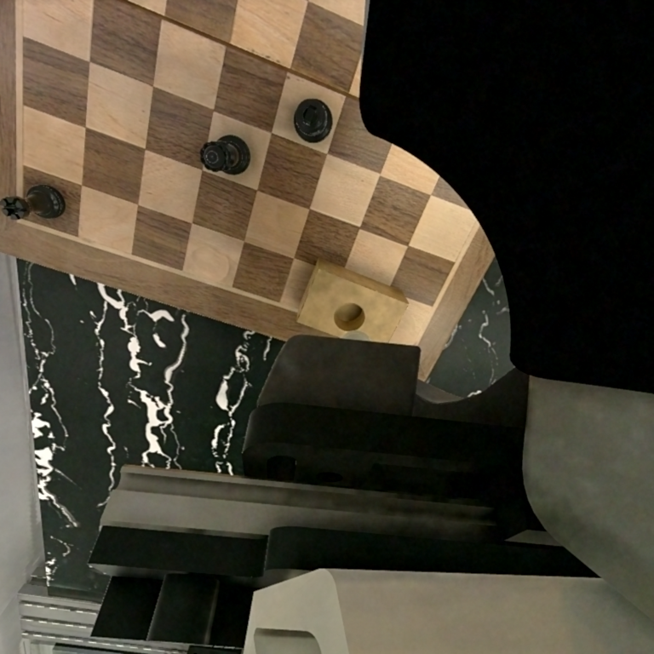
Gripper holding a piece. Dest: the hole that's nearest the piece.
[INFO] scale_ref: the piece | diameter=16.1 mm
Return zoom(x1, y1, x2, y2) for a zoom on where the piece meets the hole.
zoom(270, 290, 390, 410)
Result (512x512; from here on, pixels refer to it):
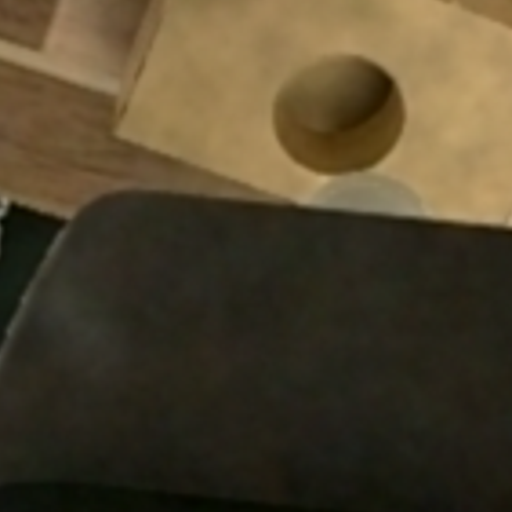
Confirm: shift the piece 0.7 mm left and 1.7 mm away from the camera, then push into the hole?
Not yet. Swing the piece's back end 7° away from the camera, pivoting on its leading end. Then make that move, and slide it straight in.
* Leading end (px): x=363, y=238
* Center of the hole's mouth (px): x=339, y=116
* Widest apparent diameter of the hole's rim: 133 px
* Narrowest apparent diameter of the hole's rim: 122 px
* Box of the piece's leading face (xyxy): [291, 170, 435, 305]
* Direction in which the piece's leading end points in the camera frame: [-0.01, -0.31, 0.95]
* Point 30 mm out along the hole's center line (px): x=354, y=219
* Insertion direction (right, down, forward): [-0.01, -0.42, 0.91]
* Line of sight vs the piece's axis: 22°
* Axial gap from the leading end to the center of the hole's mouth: 38.2 mm
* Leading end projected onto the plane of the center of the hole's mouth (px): x=342, y=103
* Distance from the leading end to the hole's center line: 1.8 mm
